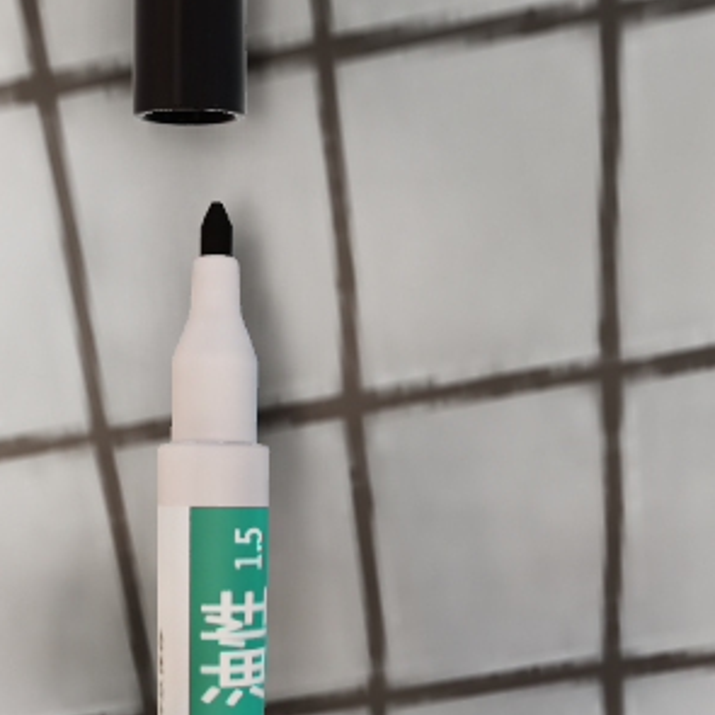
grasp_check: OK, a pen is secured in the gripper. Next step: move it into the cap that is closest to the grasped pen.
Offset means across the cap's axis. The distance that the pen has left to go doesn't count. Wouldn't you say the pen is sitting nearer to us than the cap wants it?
Yes
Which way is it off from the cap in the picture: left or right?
Right
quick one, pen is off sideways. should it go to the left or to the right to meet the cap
to the left
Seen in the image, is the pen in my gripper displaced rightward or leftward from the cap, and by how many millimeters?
Rightward, 4 mm
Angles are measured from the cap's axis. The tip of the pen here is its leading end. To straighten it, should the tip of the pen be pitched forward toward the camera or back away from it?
The tip should be pitched forward toward the camera.
